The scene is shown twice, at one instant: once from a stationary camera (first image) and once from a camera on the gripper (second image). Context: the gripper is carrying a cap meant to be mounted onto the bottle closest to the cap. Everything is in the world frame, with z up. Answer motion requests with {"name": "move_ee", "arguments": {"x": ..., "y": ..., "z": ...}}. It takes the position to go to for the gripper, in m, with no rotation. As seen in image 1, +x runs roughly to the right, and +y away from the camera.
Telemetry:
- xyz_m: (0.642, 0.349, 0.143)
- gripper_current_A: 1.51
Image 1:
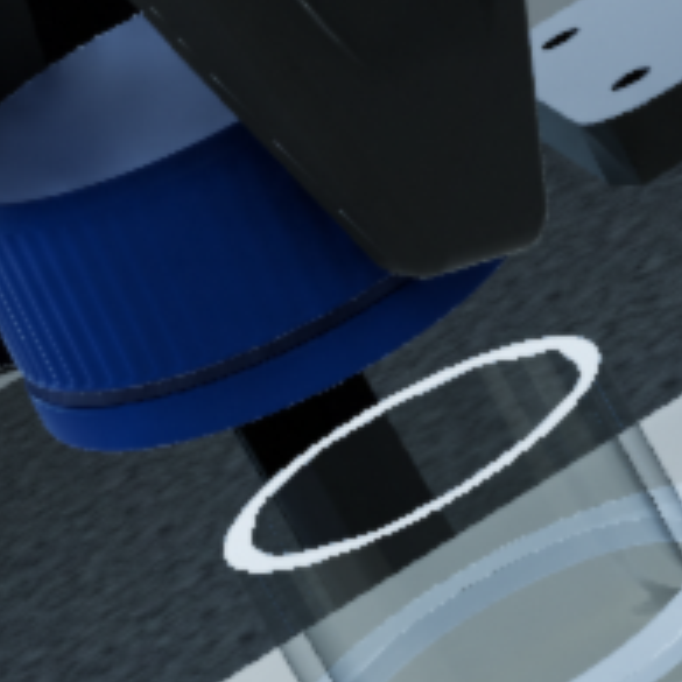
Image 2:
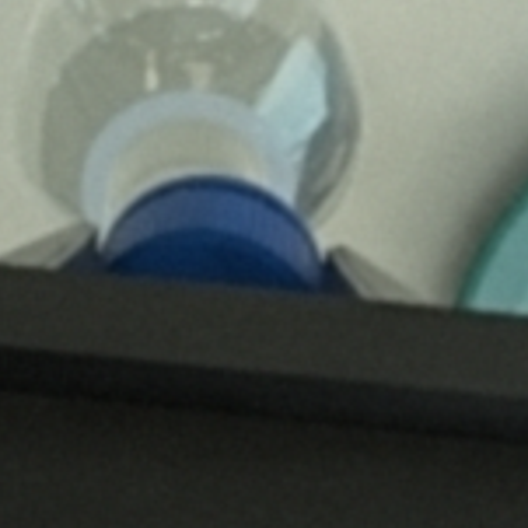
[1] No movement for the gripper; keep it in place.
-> {"name": "move_ee", "arguments": {"x": 0.642, "y": 0.349, "z": 0.143}}
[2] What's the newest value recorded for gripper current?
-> 1.51 A
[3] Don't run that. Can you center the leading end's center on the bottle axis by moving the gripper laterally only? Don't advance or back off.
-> {"name": "move_ee", "arguments": {"x": 0.644, "y": 0.347, "z": 0.143}}
